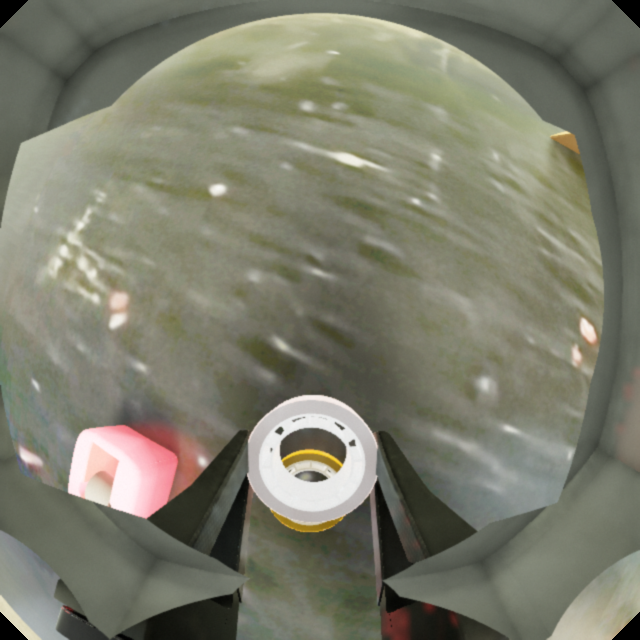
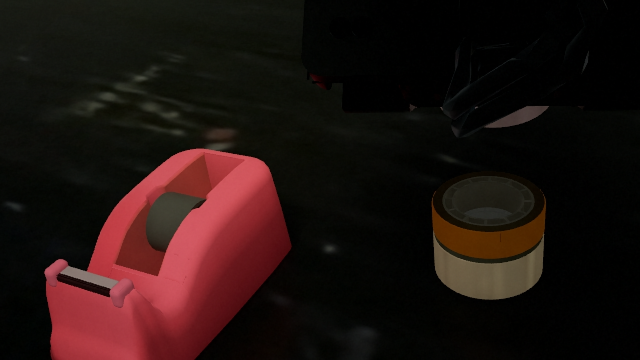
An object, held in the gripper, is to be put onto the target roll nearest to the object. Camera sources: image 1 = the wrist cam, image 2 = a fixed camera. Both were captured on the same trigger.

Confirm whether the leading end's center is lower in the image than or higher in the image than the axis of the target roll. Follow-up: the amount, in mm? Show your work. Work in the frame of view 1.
Leading end at (313, 451), target roll at (309, 493)
Gap along the axis ≈ 32.0 mm
Pushed straight on, it lands at (314, 443)
Its miss has a component of 50.2 px toward the top of the picture
Scale that way ≈ 1.96 px/mm
Offset = 50.2 / 1.96 = 25.6 mm
Answer: 25.6 mm higher
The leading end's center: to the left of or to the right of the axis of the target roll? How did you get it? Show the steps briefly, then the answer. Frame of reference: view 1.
Leading end at (313, 451), target roll at (309, 493)
Gap along the axis ≈ 32.0 mm
Pushed straight on, it lands at (314, 443)
Its miss has a component of 5.5 px to the right
Scale that way ≈ 2.08 px/mm
Offset = 5.5 / 2.08 = 2.6 mm
Answer: Right
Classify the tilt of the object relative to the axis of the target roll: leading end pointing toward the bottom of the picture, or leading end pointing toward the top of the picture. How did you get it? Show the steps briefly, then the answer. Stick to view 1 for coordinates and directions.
Leading end at (313, 451)
10 mm back along its center line: (312, 458)
If it were straight, that would be at (312, 454)
The difference has a component of 4.0 px toward the bottom of the picture
At about 2.79 px/mm, that's 4.0 / 2.79 = 1.4 mm
Its tail end leans asin(1.4 / 10) = 8° that way, so its leading end points toward the top of the picture
Answer: Up
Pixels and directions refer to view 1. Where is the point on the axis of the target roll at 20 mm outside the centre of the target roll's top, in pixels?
(307, 505)
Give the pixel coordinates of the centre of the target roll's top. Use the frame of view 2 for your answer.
(487, 199)
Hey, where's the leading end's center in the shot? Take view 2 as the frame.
(494, 94)
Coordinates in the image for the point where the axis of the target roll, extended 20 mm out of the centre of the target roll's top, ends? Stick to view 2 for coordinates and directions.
(487, 154)
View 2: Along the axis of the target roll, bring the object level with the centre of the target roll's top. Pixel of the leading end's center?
(493, 165)
